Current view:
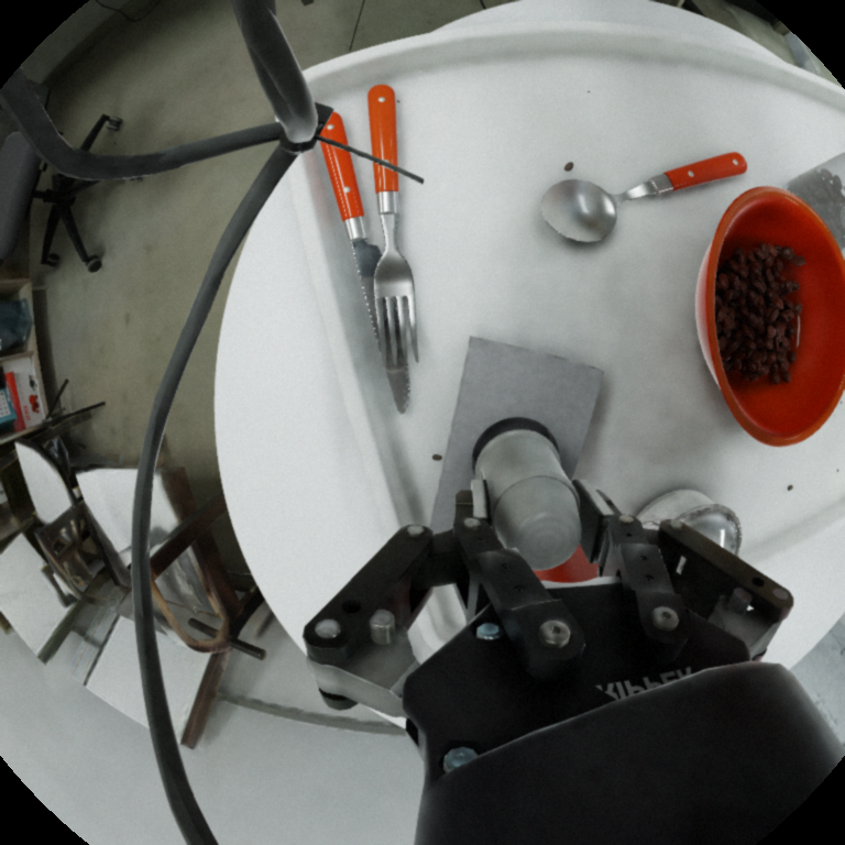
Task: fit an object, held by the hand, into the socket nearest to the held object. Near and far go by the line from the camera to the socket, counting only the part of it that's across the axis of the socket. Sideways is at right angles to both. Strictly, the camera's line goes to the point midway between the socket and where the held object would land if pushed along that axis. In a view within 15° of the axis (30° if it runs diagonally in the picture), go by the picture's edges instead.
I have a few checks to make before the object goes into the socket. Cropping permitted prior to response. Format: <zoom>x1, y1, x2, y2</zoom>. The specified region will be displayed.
<zoom>390, 330, 630, 570</zoom>
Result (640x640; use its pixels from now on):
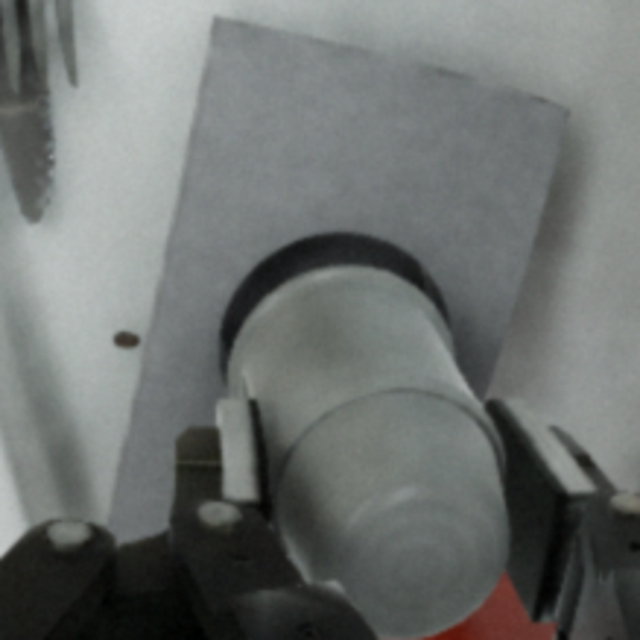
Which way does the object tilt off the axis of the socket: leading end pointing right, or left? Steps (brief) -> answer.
Leading end at x=341, y=374
50 mm back along its center line: x=388, y=495
If it were straight, that would be at x=380, y=499
The difference has a component of 8.6 px right
At about 6.44 px/mm, that's 8.6 / 6.44 = 1.3 mm
Its tail end leans asin(1.3 / 50) = 1° that way, so its leading end points left
Answer: left
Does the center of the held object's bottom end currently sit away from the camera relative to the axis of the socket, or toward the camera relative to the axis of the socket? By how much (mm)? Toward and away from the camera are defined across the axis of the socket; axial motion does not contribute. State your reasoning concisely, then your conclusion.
Leading end at x=341, y=374, socket at x=336, y=348
Gap along the axis ≈ 3.2 mm
Pushed straight in, it lands at x=339, y=368
Its miss has a component of 20.4 px away from the camera
Scale that way ≈ 4.52 px/mm
Offset = 20.4 / 4.52 = 4.5 mm
Answer: 4.5 mm away
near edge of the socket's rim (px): x=299, y=239
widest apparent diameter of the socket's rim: 235 px
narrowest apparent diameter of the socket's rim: 217 px
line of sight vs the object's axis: 24°
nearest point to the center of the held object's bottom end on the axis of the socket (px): x=338, y=354
